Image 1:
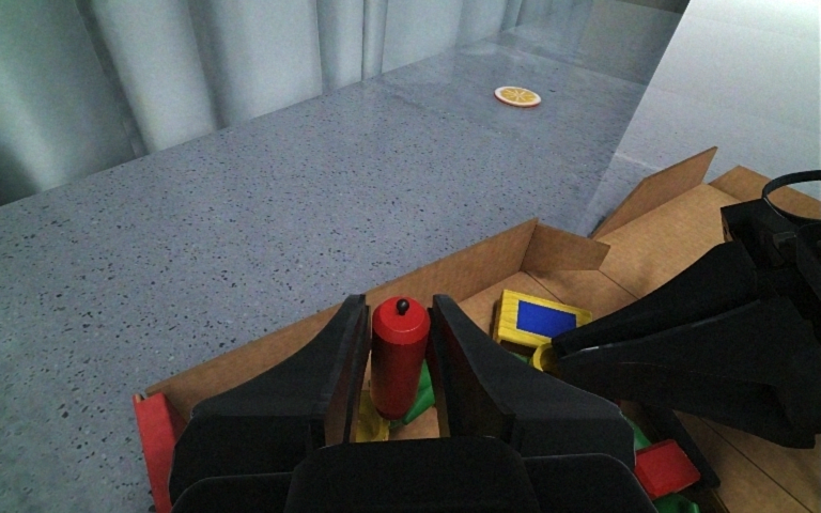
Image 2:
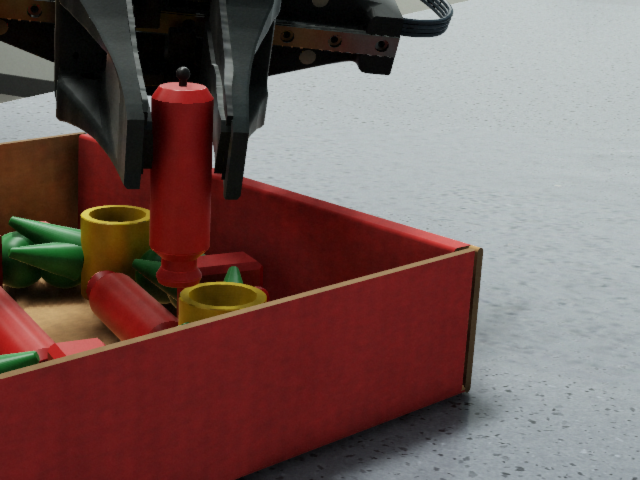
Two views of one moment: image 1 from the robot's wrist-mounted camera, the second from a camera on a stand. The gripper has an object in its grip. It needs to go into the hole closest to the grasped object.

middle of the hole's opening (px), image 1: (356, 420)
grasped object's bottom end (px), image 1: (392, 405)
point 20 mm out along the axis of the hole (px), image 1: (356, 393)
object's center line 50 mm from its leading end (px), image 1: (401, 319)
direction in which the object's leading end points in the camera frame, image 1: [-0.08, 0.73, 0.68]
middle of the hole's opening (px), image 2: (223, 295)
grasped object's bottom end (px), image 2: (178, 281)
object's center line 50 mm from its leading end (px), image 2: (182, 97)
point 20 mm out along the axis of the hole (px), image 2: (224, 224)
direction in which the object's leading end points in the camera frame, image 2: [-0.05, 0.96, 0.28]
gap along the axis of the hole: 5.1 mm
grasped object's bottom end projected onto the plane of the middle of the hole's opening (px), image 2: (178, 299)
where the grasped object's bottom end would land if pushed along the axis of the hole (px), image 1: (391, 412)
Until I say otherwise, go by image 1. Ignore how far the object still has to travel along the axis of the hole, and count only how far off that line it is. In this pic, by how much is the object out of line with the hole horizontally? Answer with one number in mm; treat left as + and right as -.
-12.4 mm
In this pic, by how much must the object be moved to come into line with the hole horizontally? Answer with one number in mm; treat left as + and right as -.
+12.4 mm
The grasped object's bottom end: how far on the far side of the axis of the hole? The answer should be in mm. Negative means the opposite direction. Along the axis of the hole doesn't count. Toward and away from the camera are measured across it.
3.2
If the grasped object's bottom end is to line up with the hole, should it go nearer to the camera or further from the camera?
nearer
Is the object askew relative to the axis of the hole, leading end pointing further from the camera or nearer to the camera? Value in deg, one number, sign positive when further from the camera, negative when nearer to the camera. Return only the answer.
0
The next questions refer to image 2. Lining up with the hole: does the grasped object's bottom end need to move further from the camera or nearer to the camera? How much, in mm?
further, 4.5 mm
